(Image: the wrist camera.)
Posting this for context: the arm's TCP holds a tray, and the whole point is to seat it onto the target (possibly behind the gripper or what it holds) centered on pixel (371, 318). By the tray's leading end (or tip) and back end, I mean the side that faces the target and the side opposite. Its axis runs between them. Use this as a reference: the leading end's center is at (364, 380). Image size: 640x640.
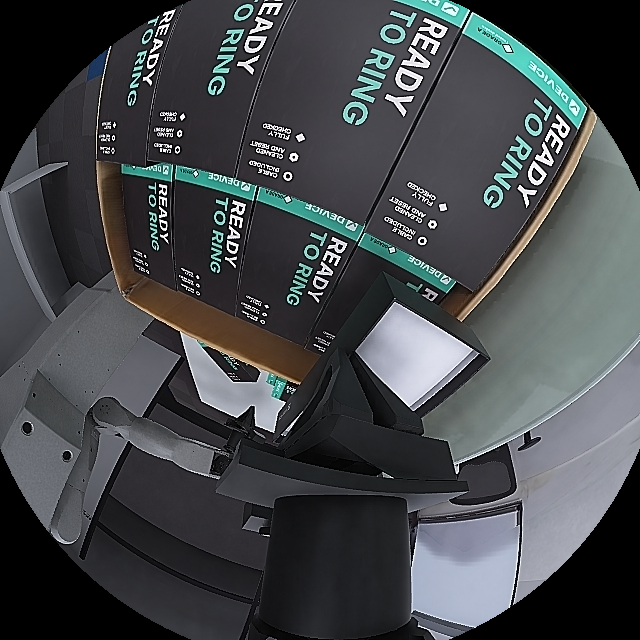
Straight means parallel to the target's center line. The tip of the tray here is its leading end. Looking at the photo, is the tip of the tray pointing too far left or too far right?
It's pointing too far left.

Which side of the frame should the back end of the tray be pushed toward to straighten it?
Left

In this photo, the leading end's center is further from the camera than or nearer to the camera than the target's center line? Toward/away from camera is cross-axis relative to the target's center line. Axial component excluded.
Further

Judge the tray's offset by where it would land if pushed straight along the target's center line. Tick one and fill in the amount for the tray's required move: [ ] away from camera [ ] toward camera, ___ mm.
Toward camera, 7.0 mm

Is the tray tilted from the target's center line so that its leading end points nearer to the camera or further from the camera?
Further

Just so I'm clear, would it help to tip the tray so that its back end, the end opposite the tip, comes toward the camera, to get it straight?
No

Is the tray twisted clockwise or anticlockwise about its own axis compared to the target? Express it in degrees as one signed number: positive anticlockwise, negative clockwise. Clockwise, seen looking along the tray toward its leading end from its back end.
-6

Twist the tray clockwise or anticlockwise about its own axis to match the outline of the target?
Anticlockwise
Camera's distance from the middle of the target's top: 27.3 cm
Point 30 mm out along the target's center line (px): (369, 337)
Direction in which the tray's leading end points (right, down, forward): [0.05, -0.56, 0.83]
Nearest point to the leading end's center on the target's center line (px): (364, 376)
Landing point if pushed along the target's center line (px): (370, 323)
